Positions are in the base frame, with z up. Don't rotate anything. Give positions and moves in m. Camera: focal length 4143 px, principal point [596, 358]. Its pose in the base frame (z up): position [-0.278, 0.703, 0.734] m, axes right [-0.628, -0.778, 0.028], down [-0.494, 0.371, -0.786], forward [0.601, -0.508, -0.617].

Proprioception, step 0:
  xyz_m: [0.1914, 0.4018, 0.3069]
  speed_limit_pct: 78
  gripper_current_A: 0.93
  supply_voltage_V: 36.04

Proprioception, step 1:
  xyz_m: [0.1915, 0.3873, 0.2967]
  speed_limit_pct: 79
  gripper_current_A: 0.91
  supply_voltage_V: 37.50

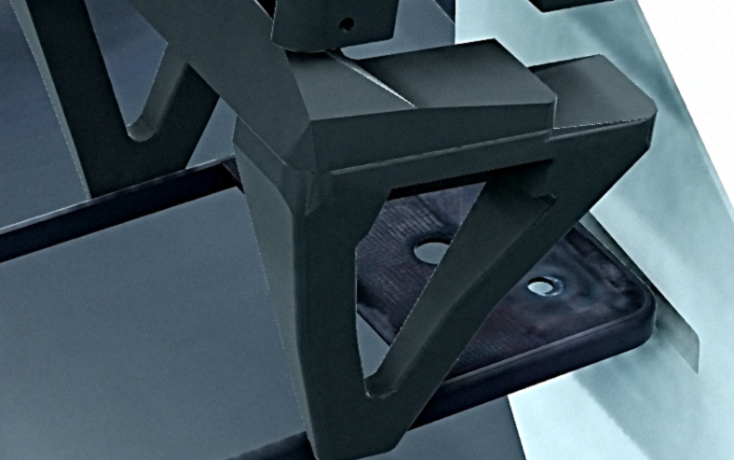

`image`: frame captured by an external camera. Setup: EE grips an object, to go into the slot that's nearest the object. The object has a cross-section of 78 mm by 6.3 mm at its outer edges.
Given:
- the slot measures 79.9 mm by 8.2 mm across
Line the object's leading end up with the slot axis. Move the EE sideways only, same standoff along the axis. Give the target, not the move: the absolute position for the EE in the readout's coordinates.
[0.1847, 0.3886, 0.2944]
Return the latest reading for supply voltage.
37.50 V
